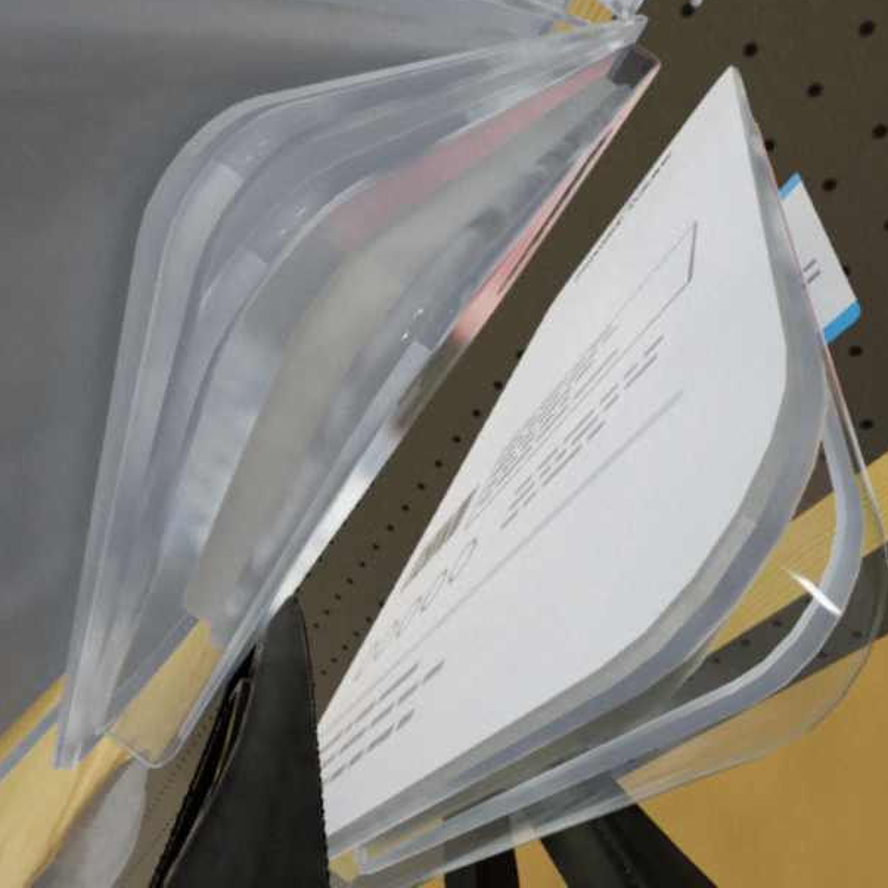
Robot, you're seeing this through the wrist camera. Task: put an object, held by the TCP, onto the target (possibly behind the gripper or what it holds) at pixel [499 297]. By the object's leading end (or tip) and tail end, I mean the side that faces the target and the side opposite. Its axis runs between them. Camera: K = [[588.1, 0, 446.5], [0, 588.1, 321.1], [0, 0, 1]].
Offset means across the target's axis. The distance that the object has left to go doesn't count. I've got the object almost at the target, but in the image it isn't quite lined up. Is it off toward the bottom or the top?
top
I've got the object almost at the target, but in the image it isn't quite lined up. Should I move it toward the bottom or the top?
bottom
